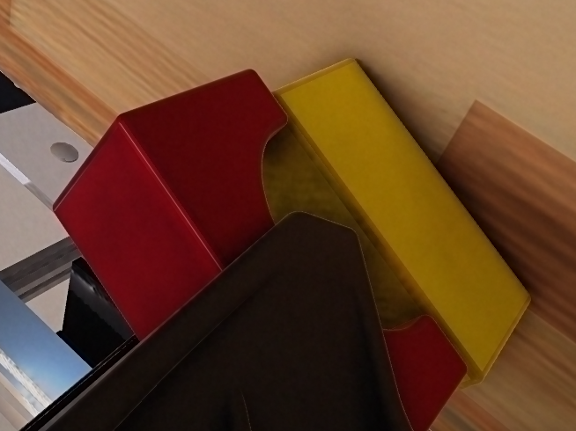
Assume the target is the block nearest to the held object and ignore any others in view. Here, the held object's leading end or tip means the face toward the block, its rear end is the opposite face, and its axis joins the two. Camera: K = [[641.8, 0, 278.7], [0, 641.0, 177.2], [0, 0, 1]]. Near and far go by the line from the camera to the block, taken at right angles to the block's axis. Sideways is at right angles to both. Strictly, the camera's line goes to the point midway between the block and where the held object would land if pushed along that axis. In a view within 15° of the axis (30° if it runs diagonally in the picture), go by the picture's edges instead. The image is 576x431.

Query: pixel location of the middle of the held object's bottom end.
(308, 247)
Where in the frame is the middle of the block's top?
(322, 266)
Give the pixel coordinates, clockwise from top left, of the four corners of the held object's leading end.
(255, 63), (473, 368), (355, 408), (175, 150)
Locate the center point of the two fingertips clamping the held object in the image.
(260, 263)
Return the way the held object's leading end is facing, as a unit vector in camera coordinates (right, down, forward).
[0.60, -0.35, 0.73]
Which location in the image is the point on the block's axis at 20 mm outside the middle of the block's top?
(255, 323)
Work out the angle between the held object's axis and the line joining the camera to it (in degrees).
45°
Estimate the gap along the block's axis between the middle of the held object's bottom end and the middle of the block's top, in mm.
1.6 mm
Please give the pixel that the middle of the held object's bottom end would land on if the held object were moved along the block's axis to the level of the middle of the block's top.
(313, 243)
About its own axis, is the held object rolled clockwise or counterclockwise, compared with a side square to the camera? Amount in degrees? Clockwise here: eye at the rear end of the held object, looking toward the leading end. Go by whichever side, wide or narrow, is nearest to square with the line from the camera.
clockwise, 3°
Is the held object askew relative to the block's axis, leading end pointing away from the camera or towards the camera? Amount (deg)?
0°
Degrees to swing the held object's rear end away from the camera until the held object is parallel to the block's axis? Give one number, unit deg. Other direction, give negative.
0
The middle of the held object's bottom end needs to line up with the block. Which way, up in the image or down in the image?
down
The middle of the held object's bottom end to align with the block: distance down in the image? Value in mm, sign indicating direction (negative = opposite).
4.2
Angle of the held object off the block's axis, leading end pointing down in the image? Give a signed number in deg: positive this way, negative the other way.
1
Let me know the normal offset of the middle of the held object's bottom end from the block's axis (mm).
4.6 mm
